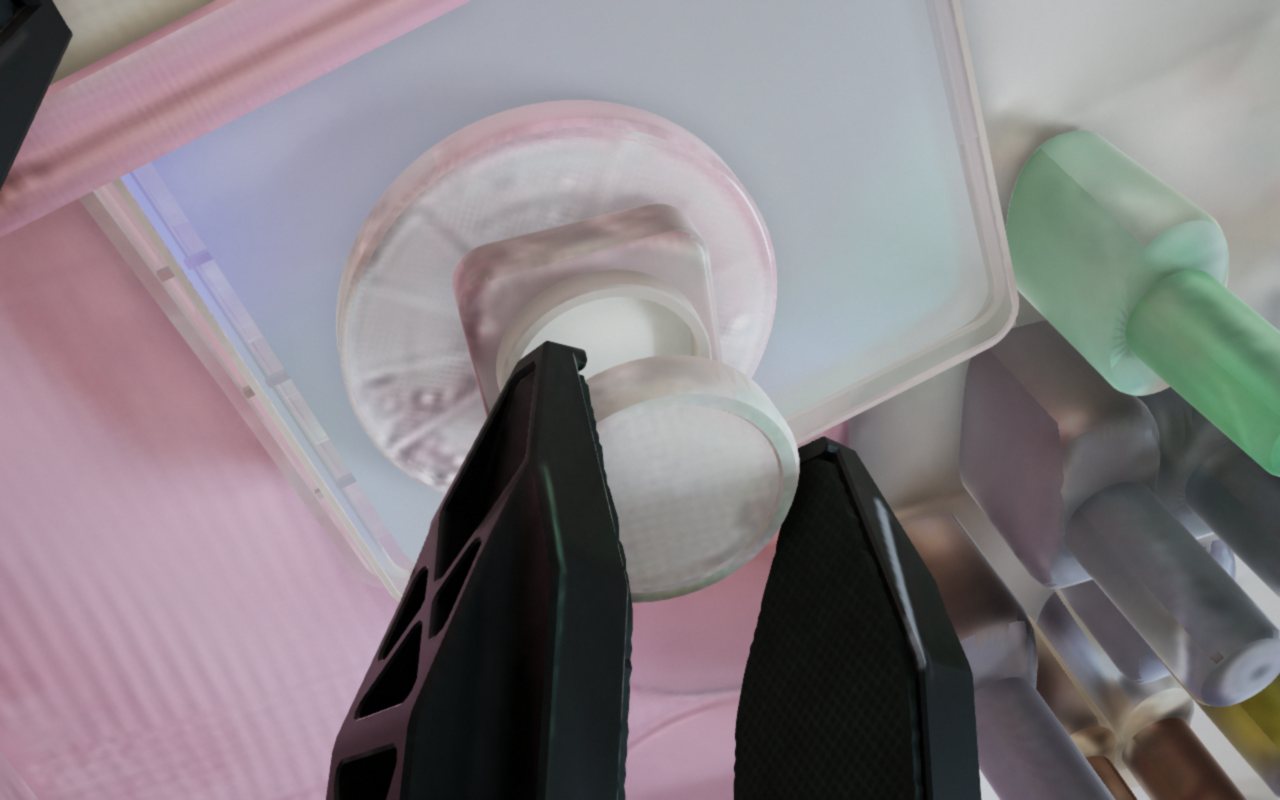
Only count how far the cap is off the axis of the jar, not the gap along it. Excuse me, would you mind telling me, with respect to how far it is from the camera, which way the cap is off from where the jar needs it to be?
Too far from the camera

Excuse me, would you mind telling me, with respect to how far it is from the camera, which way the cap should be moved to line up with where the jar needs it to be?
Nearer the camera
